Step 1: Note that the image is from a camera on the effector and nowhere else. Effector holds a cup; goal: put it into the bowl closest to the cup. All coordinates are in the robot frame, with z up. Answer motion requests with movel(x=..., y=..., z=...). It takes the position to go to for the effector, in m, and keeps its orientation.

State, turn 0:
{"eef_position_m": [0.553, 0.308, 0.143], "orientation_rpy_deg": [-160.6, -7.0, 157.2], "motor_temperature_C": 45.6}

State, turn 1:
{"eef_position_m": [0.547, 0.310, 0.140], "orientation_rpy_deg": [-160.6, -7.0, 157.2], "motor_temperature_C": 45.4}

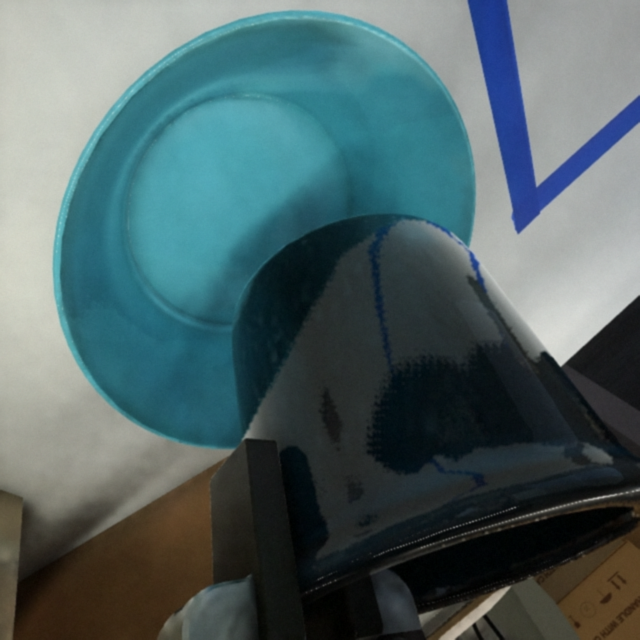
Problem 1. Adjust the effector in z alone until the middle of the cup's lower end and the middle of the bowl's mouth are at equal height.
movel(x=0.547, y=0.310, z=0.122)

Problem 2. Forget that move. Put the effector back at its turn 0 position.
movel(x=0.553, y=0.308, z=0.143)

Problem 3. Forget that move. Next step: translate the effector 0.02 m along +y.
movel(x=0.547, y=0.330, z=0.140)
